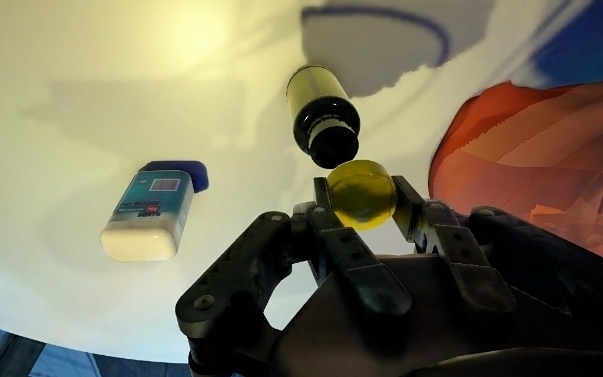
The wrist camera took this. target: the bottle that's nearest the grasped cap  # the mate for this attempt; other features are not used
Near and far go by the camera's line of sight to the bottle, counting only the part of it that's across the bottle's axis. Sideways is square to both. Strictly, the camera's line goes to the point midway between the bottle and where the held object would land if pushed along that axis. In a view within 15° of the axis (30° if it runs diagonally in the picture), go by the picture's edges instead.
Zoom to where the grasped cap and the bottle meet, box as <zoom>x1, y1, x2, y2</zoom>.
<zoom>290, 90, 440, 240</zoom>
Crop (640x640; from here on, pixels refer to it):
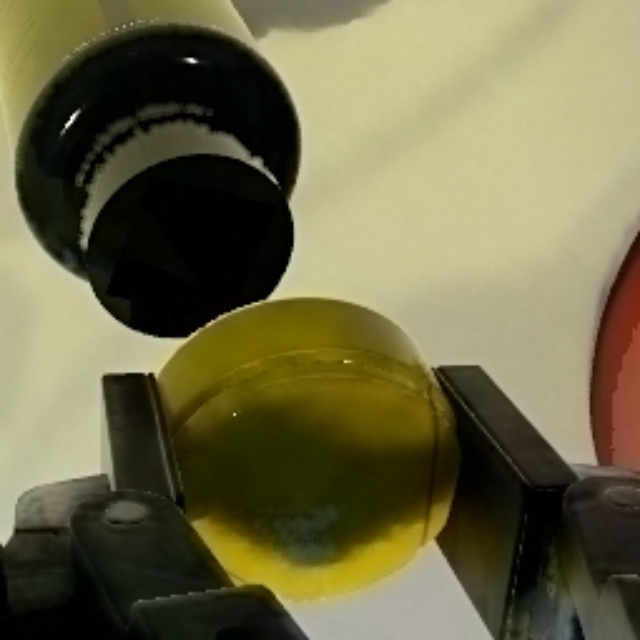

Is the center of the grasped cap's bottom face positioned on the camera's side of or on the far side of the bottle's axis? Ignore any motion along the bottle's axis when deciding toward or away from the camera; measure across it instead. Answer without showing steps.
Far side

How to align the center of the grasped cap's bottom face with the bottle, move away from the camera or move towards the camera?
Towards

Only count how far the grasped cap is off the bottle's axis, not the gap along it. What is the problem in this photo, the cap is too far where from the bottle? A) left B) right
B

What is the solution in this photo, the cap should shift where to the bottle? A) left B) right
A

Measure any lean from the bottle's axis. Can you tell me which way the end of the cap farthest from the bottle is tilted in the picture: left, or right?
Left
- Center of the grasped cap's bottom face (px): [285, 416]
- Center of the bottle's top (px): [190, 250]
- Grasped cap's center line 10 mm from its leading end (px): [299, 465]
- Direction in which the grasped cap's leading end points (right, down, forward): [-0.03, -0.64, 0.77]

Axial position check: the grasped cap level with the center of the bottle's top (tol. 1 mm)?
No
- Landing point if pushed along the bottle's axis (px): [232, 288]
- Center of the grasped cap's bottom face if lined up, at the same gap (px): [238, 376]
